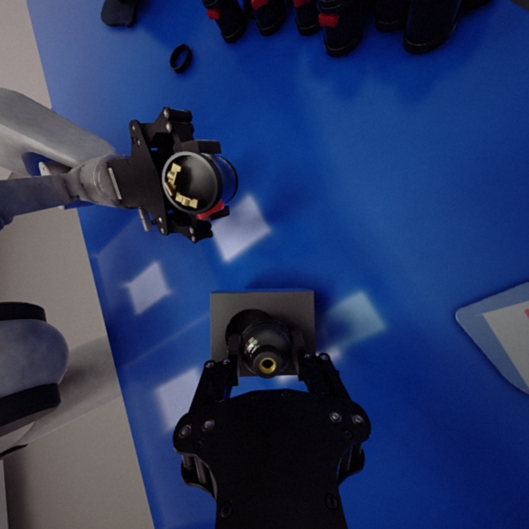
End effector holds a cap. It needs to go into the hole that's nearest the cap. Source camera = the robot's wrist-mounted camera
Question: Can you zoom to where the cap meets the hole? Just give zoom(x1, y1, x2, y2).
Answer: zoom(180, 240, 340, 400)
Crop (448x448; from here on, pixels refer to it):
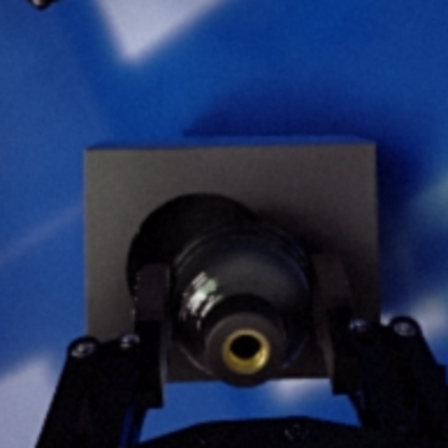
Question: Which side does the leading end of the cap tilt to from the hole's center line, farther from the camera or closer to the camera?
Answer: Closer
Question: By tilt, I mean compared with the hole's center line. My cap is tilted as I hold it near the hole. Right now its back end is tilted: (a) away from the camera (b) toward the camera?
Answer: a
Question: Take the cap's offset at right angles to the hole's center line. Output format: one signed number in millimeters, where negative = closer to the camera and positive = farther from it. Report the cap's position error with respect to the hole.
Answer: 4.1
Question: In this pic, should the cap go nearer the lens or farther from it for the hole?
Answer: Nearer
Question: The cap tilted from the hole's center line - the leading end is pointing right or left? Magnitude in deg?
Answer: Left, 1 degree
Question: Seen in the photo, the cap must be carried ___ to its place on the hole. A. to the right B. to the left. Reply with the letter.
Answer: B
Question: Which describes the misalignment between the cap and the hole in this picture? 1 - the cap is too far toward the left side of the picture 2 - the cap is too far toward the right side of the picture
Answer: 2
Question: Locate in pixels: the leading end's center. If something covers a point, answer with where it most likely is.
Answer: [240, 287]
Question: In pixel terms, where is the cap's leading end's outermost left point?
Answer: [167, 287]
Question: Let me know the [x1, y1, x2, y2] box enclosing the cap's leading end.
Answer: [167, 218, 311, 354]
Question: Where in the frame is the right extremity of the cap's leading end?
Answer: [312, 287]
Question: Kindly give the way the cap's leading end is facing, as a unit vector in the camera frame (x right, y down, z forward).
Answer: [-0.04, -0.12, 0.99]
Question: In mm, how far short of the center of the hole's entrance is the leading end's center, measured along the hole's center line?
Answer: 4.2 mm
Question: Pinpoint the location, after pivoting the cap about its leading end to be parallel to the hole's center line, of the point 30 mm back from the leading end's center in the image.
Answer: [243, 329]
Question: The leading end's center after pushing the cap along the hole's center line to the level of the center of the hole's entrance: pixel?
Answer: [239, 283]
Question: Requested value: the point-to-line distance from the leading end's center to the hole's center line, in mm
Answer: 11.8 mm
